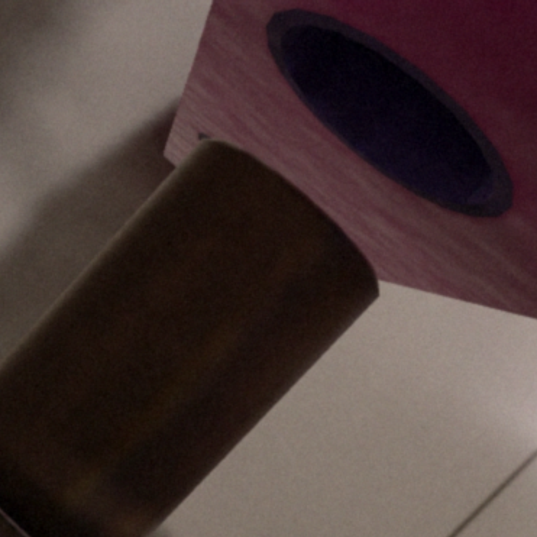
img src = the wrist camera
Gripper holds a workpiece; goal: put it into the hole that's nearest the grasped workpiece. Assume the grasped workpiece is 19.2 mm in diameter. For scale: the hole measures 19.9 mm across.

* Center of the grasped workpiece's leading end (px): [293, 211]
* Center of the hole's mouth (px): [379, 119]
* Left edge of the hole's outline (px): [280, 38]
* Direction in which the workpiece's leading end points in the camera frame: [0.67, -0.74, -0.08]
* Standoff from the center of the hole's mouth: 9 mm
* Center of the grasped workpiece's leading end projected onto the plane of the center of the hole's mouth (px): [370, 125]
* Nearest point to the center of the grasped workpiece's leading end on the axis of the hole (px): [299, 209]
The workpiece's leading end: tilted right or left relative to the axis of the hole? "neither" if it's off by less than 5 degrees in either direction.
neither
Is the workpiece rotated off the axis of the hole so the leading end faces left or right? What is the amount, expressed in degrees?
Right, 1 degree
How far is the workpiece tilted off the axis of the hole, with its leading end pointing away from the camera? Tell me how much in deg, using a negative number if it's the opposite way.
1
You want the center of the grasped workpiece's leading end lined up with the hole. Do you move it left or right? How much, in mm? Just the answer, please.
0 mm
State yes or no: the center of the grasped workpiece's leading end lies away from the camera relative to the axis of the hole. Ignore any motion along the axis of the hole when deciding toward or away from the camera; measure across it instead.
Yes
